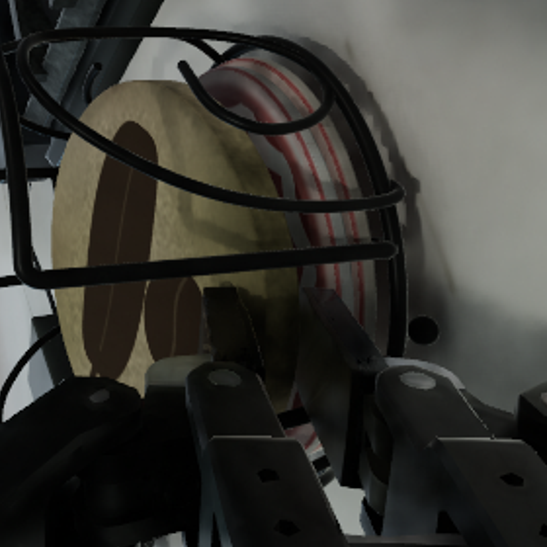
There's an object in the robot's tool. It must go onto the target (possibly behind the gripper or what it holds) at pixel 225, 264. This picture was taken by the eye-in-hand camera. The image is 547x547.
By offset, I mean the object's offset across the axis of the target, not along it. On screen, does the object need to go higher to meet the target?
Yes
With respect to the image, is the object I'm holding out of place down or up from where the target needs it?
down
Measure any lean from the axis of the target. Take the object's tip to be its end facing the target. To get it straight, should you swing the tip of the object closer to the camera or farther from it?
closer
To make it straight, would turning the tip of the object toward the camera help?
Yes
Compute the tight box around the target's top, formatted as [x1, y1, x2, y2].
[154, 65, 339, 465]
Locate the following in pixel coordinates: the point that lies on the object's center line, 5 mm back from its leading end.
(150, 280)
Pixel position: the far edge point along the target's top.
(158, 273)
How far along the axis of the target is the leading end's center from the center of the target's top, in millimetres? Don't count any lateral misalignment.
17 mm
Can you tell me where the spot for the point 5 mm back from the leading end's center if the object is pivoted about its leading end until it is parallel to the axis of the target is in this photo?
(148, 280)
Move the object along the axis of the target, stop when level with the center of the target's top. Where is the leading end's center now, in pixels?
(226, 269)
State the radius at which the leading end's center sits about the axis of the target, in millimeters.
1 mm
